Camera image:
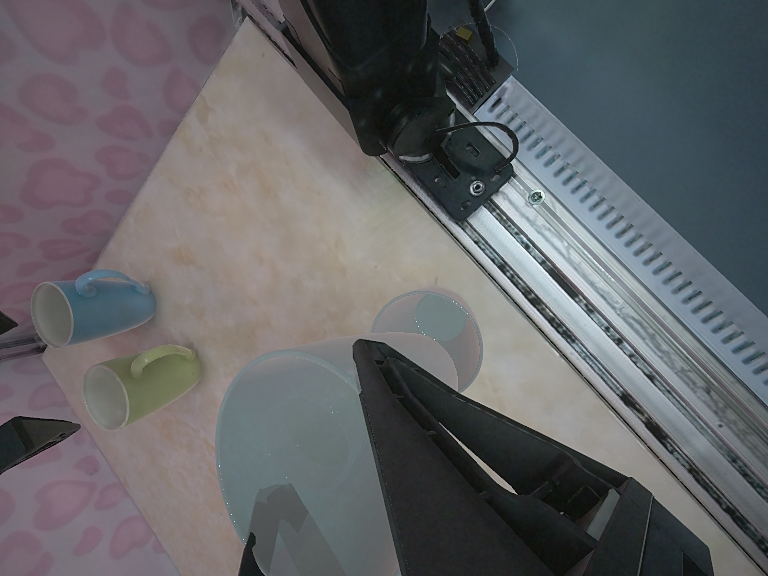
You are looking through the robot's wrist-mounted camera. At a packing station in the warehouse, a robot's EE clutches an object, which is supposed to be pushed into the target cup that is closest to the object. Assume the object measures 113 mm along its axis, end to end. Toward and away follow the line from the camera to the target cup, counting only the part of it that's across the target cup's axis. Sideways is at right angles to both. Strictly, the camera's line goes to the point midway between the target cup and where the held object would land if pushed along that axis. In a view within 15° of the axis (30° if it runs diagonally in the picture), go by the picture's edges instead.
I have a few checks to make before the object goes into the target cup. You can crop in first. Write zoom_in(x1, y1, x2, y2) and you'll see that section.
zoom_in(240, 176, 640, 576)
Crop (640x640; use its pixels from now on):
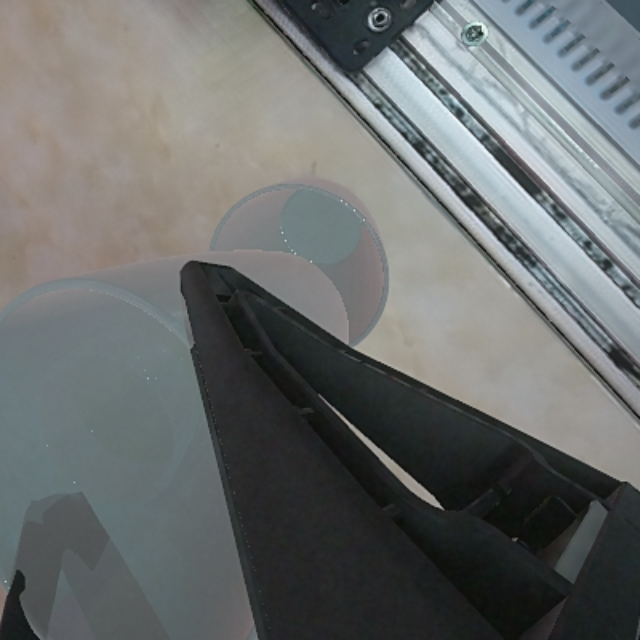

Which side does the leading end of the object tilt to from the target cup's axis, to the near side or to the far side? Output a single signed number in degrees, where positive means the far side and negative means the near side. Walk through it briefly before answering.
Leading end at [279, 319]
50 mm back along its center line: [227, 363]
If it were straight, that would be at [249, 382]
The difference has a component of 3.8 px to the near side
At about 2.78 px/mm, that's 3.8 / 2.78 = 1.4 mm
Its tail end leans asin(1.4 / 50) = 2° that way, so its leading end points to the far side
=> 2

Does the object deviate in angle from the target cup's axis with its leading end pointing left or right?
right

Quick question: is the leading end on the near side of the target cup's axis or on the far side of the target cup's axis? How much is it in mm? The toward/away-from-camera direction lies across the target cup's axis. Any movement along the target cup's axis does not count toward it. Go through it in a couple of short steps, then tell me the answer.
Leading end at [279, 319], target cup at [292, 274]
Gap along the axis ≈ 10.9 mm
Pushed straight in, it lands at [284, 309]
Its miss has a component of 34.6 px to the far side
Scale that way ≈ 2.12 px/mm
Offset = 34.6 / 2.12 = 16.3 mm
=> far side, 16.3 mm

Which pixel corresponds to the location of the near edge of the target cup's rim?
[331, 198]

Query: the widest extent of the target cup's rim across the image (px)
178 px

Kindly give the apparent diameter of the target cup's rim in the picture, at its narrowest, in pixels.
163 px

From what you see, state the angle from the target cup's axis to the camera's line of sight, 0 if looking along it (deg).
20 deg

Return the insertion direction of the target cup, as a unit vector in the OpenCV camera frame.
[0.30, -0.11, 0.95]

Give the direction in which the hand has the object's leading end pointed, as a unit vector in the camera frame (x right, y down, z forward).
[0.43, 0.00, 0.90]

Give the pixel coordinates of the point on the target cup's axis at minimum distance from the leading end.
[288, 282]
